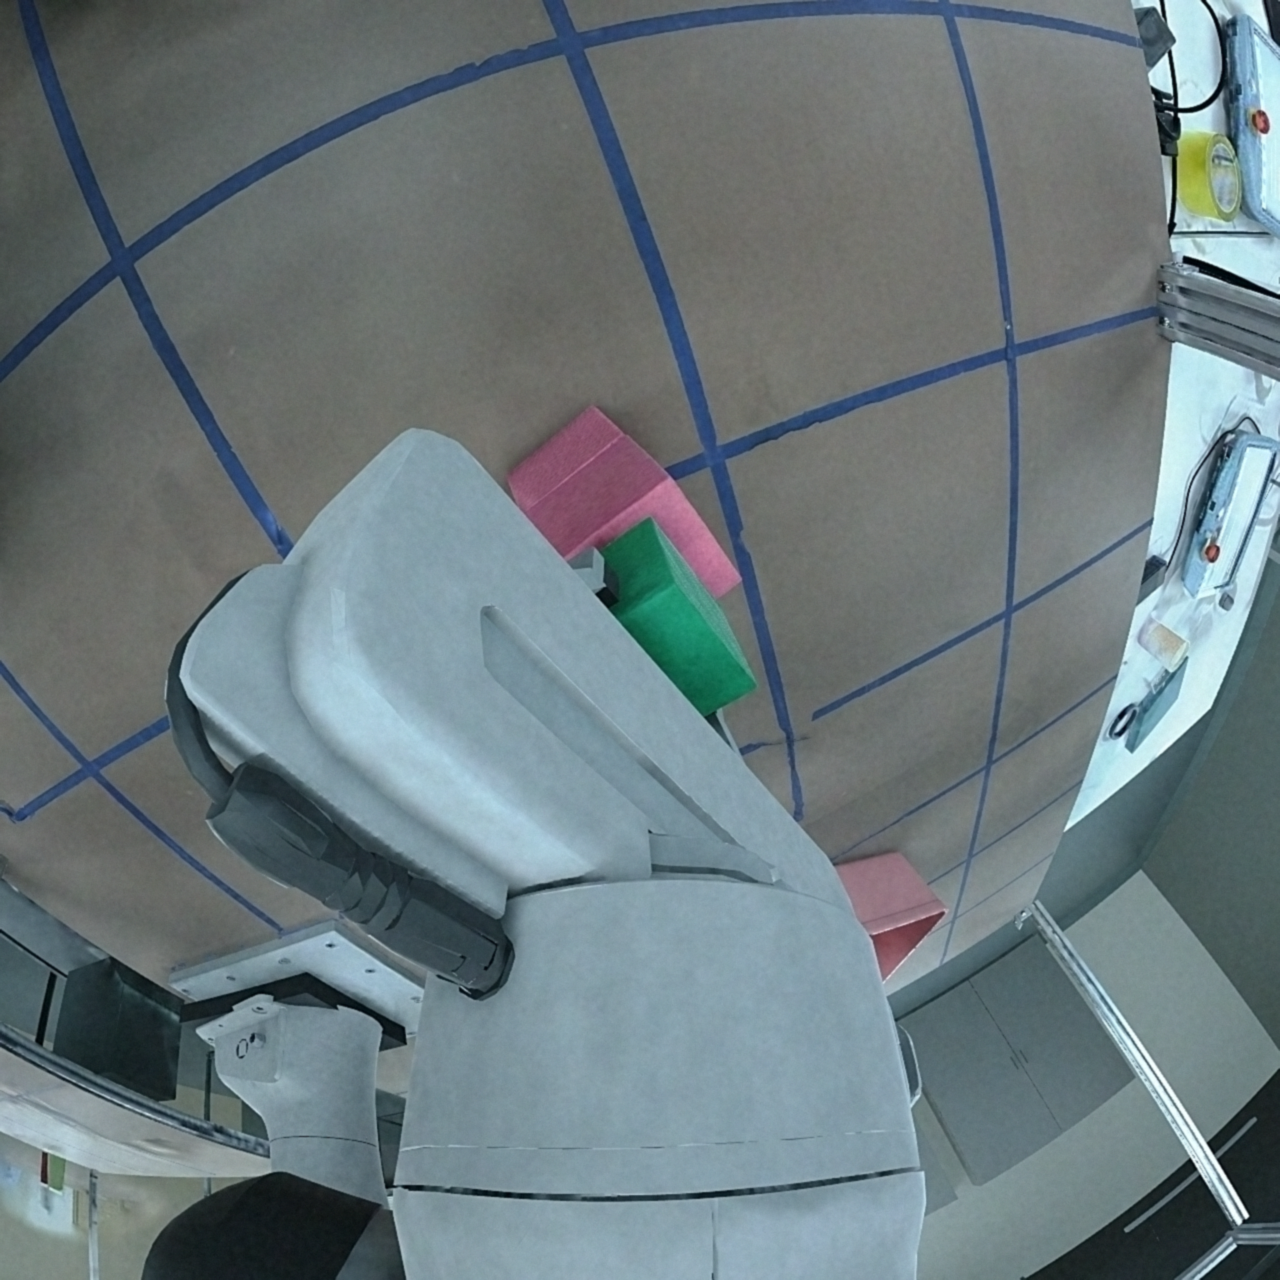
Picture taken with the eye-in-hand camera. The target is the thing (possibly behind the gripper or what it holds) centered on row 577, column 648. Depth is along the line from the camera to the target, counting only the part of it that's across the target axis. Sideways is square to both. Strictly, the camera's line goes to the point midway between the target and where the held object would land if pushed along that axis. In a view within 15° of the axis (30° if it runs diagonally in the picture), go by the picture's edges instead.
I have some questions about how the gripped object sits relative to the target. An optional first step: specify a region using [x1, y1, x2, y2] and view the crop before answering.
[420, 380, 860, 820]
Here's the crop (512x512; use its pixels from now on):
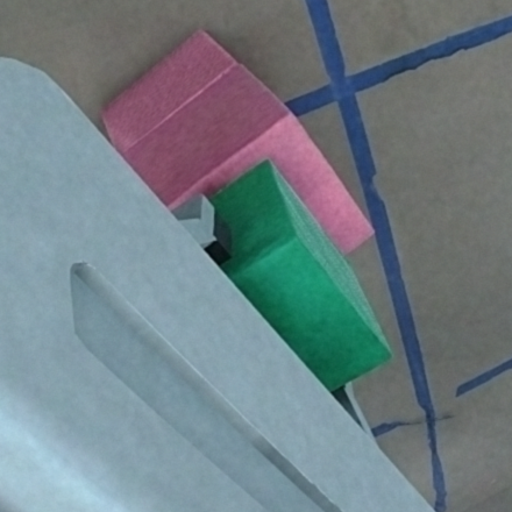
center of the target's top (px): (265, 230)
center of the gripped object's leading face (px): (244, 259)
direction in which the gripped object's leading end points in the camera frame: [-0.09, -0.53, 0.84]
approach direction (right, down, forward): [-0.28, -0.54, 0.79]
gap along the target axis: 12.0 mm
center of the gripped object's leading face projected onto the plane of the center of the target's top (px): (234, 241)
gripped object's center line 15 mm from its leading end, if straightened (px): (257, 284)
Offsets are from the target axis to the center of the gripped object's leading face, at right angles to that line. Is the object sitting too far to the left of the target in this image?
Yes
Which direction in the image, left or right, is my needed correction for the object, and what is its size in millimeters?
Right, 10.7 mm
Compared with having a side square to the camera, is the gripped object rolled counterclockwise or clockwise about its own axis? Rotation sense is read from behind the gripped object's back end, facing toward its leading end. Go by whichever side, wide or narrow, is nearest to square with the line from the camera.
counterclockwise
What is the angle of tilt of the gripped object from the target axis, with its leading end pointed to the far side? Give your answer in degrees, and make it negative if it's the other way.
7.1
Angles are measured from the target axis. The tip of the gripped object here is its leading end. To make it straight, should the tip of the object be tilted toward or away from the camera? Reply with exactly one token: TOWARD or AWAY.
TOWARD
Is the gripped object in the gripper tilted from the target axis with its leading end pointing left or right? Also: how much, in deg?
8.6° right
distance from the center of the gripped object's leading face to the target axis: 10.9 mm
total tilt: 11.2°
